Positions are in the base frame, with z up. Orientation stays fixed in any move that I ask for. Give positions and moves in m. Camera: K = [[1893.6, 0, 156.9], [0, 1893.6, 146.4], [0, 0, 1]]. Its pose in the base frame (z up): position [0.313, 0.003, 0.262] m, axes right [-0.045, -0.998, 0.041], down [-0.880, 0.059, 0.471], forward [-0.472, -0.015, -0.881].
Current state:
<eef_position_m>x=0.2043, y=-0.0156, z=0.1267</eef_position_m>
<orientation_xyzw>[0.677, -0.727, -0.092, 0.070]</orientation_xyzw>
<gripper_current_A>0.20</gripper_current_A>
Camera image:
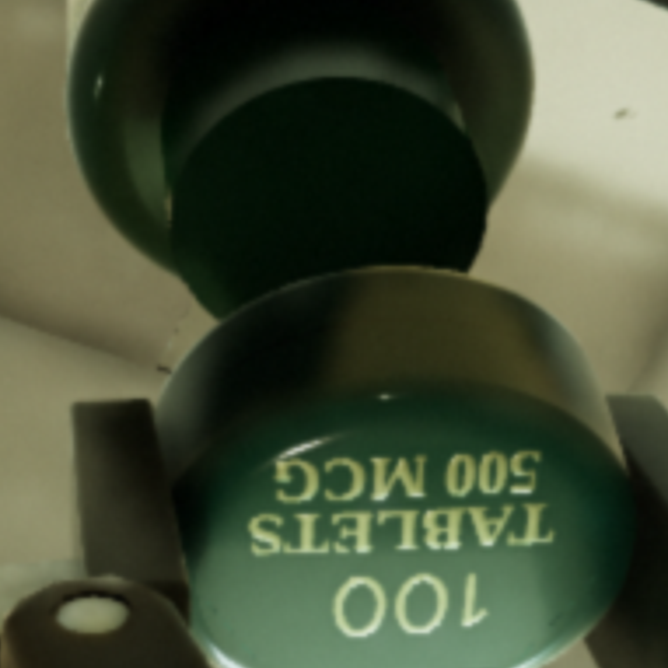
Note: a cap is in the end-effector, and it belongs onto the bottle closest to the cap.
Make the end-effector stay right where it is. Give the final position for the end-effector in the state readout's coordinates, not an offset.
x=0.2043, y=-0.0156, z=0.1267
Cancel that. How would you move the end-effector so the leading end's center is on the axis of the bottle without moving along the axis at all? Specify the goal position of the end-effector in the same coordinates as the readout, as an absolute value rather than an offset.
x=0.2120, y=-0.0144, z=0.1267
